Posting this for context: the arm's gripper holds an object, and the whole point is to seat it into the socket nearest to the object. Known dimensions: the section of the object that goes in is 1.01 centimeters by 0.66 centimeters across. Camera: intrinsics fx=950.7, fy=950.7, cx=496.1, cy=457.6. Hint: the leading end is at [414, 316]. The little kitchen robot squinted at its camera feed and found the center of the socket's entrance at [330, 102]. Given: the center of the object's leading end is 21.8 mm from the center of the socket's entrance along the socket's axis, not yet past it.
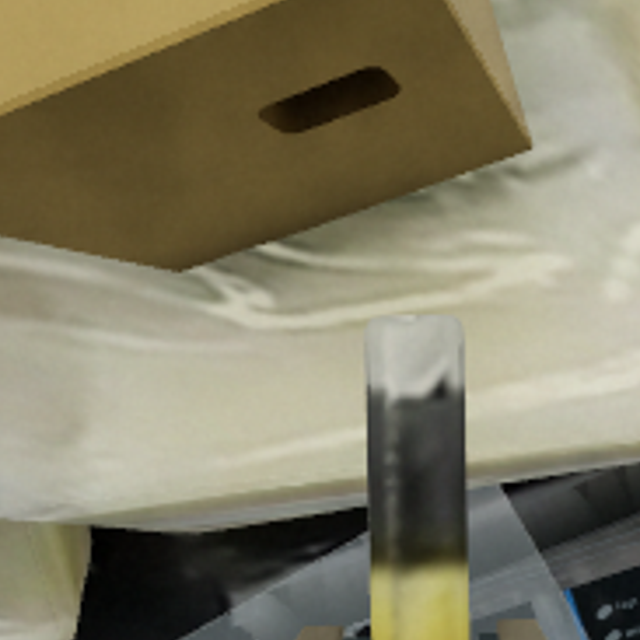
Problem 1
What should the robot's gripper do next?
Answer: Swing the object's back end 16 deg right and 3 deg closer to the camera, pivoting on its leading end. Roll it 14 deg counterclockwise, as seen from its back end. Move the object 2 mm left and 3 mm closer to the camera. Then guide it straight in.
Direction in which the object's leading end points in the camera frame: [-0.02, -1.00, -0.07]
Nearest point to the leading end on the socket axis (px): [396, 317]
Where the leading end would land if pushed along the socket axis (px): [350, 107]
